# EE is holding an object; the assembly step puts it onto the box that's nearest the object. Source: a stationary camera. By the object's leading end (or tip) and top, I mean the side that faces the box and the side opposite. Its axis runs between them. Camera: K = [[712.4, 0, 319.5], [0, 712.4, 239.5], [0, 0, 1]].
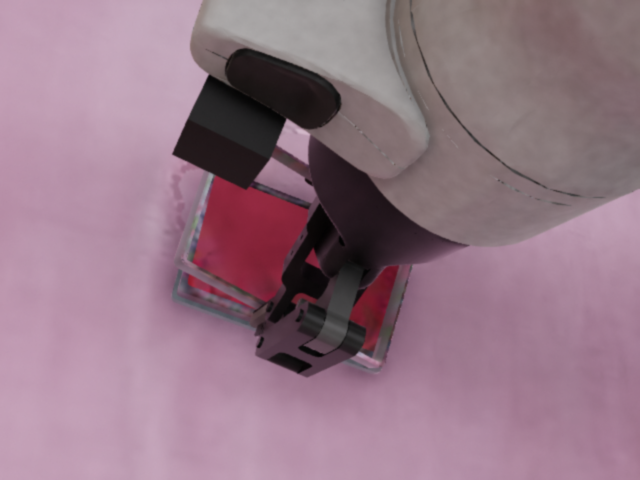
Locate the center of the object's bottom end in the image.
(298, 249)
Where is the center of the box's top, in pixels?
(299, 264)
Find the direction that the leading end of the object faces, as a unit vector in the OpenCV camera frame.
[-0.53, 0.19, 0.83]
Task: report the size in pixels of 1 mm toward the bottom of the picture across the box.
1.8
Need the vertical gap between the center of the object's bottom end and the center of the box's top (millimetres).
21.7 mm
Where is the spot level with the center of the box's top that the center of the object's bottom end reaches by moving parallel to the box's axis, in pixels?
(288, 261)
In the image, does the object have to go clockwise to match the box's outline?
No.
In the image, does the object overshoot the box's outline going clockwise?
Yes.
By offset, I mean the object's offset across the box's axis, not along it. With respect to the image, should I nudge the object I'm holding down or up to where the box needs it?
down
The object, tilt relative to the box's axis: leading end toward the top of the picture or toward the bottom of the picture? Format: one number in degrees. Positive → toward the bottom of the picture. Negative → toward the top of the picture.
-5
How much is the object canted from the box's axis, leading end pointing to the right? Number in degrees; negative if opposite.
-15
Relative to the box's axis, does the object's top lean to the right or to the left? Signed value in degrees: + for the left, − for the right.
-15
